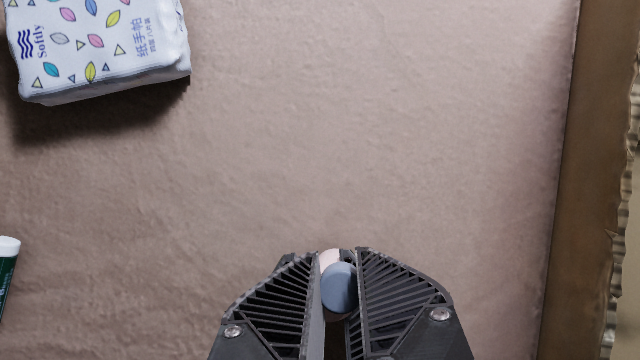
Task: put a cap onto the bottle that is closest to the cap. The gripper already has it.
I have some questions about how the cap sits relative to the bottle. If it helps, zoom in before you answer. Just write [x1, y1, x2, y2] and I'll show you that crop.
[290, 210, 410, 330]
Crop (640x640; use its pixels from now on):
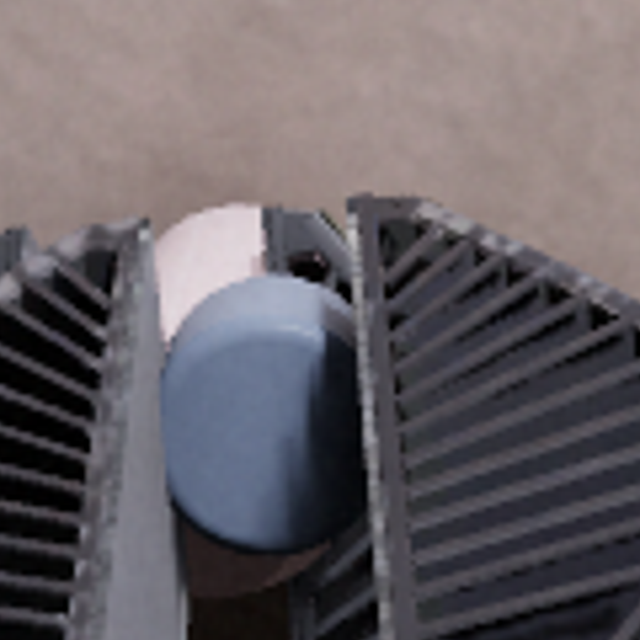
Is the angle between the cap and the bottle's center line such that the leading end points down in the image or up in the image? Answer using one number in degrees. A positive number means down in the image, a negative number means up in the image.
0
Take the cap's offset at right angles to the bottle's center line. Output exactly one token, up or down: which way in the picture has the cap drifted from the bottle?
up
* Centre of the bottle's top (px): (214, 514)
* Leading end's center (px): (273, 384)
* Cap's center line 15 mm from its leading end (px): (267, 439)
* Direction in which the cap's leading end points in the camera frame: [0.07, -0.02, 1.00]
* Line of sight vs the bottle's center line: 15 degrees
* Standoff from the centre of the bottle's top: 1 mm
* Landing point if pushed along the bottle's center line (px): (273, 381)
